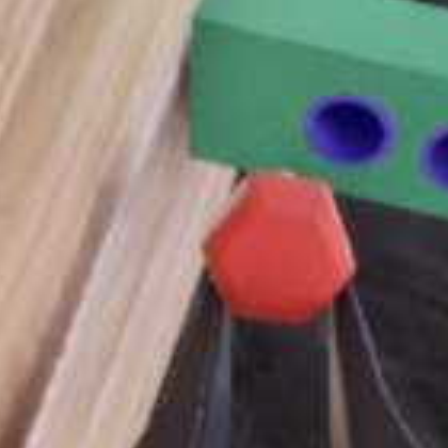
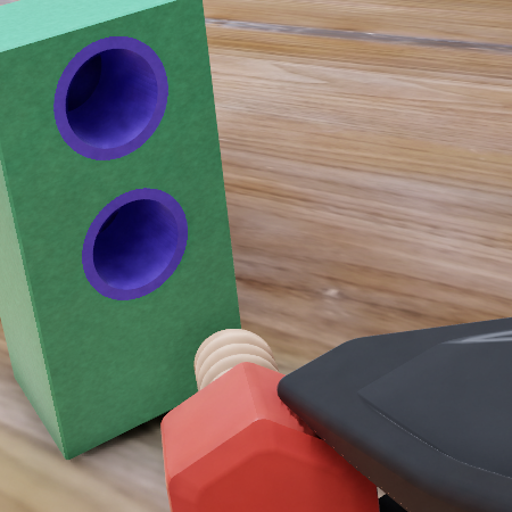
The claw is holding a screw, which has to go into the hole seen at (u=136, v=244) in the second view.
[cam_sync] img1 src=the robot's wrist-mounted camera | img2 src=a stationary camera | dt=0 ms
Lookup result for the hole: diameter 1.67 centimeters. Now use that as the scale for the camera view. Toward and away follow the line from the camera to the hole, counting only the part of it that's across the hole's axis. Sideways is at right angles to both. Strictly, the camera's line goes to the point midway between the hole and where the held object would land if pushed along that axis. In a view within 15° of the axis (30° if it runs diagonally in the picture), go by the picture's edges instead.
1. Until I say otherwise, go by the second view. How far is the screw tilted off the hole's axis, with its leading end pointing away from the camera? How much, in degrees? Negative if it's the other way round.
23
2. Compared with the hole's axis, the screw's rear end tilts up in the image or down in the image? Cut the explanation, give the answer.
down
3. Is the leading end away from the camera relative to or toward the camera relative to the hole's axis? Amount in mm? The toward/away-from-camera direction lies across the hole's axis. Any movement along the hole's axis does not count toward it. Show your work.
The second view: leading end at (233, 362), hole at (136, 244)
The first view: leading end at (276, 196), hole at (347, 132)
Let g be the gap along the axis, d the offset away from the second view's camera, and s the offset downward in the second view
s ≈ 3.7 mm
In the second view it looks 22.5 mm out along the axis: 0.63 g + 0.78 d - 0.02 s = 22.5
In the first view it looks -11.3 mm across the axis (right is positive): -0.83 d - 0.55 s = -11.3
Solving: g = 22.0 mm, d = 11.2 mm
Final answer: 11.2 mm away
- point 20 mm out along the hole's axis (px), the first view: (333, 192)
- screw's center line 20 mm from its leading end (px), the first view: (277, 231)
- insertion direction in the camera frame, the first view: [0.16, -0.72, 0.67]
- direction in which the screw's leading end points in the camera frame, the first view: [-0.08, -0.39, 0.92]
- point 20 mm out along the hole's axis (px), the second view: (201, 300)
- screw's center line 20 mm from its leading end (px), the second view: (255, 444)
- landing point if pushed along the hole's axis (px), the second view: (159, 293)
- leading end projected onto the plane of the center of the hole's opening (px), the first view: (297, 131)
